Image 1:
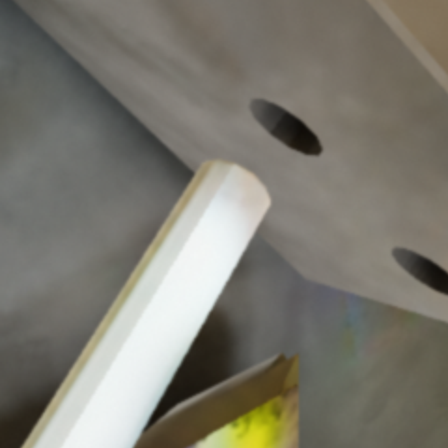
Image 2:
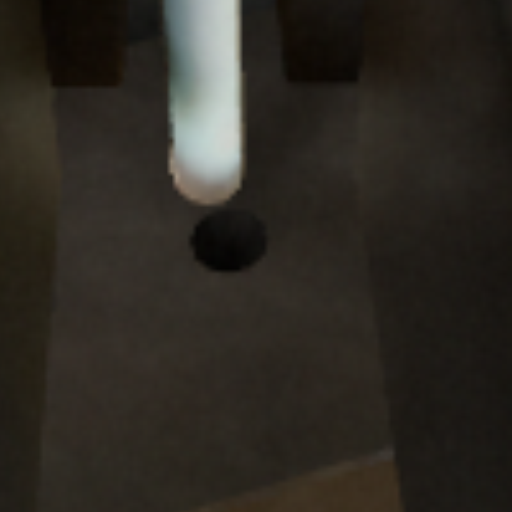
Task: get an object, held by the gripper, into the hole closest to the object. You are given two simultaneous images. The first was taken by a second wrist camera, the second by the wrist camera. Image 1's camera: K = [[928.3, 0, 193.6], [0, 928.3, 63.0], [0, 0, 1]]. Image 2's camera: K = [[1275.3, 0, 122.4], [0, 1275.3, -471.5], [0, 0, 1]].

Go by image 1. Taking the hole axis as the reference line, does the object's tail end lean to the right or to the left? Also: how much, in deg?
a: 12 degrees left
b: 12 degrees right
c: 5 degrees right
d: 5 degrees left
c

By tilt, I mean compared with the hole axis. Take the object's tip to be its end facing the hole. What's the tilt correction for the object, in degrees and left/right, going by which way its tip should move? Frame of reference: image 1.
5° right

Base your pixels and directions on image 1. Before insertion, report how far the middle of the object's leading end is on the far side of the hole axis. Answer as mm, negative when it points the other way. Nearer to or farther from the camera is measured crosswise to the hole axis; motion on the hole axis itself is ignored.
3.2

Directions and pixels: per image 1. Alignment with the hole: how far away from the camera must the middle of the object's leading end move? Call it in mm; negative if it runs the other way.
-3.2

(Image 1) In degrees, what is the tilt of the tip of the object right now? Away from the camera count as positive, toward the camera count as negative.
+13°

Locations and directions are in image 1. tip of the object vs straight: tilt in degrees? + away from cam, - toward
+13°

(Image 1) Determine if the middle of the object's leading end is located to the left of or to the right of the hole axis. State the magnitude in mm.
0.6 mm left

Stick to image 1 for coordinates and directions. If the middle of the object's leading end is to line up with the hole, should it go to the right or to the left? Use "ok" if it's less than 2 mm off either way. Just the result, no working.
ok

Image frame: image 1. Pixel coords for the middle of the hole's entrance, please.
(284, 127)

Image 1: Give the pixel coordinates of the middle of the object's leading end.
(237, 181)

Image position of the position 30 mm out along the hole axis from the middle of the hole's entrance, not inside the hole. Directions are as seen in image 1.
(95, 387)

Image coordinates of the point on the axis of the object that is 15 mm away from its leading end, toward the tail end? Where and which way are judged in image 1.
(162, 307)

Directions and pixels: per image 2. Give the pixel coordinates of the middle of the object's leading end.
(207, 174)

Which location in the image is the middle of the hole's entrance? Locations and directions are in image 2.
(229, 239)

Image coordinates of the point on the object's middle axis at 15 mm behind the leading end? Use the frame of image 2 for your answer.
(203, 88)

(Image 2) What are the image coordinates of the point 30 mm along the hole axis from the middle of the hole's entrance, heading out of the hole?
(196, 13)

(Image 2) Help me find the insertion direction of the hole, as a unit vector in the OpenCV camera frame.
[0.14, 0.95, 0.28]

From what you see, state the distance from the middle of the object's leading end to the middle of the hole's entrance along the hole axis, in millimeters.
6.5

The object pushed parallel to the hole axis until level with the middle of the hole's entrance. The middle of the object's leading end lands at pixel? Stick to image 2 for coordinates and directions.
(214, 220)

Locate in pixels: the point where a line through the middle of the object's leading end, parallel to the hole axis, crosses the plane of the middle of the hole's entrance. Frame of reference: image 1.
(273, 132)
